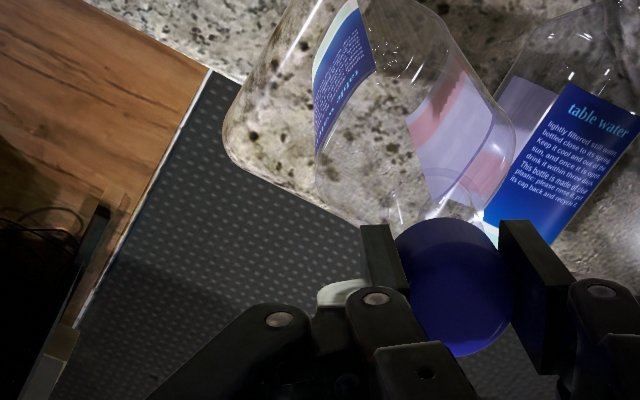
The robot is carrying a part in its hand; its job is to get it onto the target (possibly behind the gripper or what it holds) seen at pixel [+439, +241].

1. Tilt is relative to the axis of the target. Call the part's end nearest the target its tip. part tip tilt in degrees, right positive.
-4

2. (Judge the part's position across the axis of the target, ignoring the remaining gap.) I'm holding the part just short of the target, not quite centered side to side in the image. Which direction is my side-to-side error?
Leftward.

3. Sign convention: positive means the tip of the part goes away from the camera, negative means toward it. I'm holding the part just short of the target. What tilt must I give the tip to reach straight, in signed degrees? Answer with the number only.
-12

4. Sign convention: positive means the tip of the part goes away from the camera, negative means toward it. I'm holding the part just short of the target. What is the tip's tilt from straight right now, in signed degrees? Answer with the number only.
12

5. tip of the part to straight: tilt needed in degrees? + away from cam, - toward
-12°
